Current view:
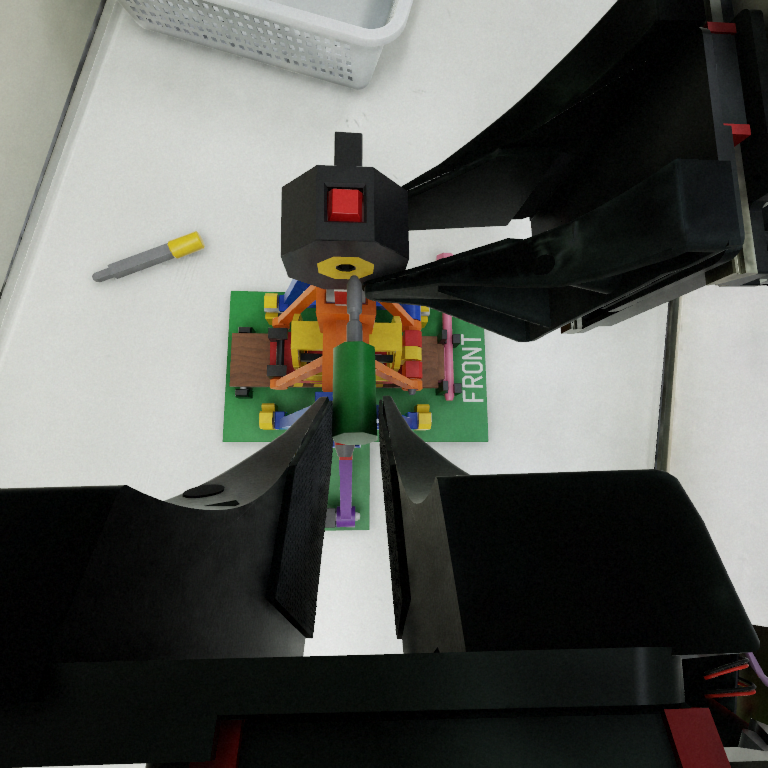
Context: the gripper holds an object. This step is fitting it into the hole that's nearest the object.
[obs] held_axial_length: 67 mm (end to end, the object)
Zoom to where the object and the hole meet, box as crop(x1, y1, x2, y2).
crop(290, 240, 390, 340)
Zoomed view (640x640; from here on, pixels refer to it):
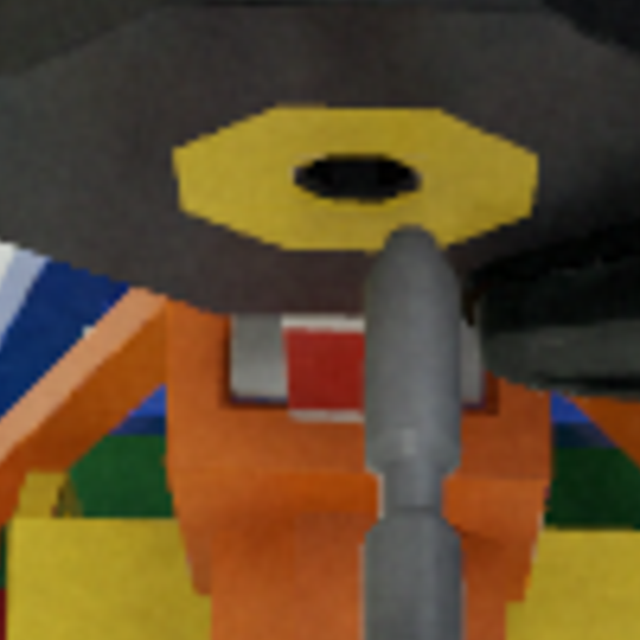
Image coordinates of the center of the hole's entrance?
(357, 182)
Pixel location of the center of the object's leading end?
(411, 236)
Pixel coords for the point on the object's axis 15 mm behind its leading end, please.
(412, 440)
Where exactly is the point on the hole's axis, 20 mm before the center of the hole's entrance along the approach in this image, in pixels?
(361, 495)
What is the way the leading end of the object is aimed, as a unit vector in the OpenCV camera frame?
[-0.03, -0.92, 0.40]
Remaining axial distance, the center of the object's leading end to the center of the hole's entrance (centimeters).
0.29 cm
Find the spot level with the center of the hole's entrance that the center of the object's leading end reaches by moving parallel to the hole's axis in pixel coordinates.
(410, 191)
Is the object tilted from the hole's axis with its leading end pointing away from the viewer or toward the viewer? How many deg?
16° away
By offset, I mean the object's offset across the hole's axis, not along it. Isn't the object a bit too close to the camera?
No
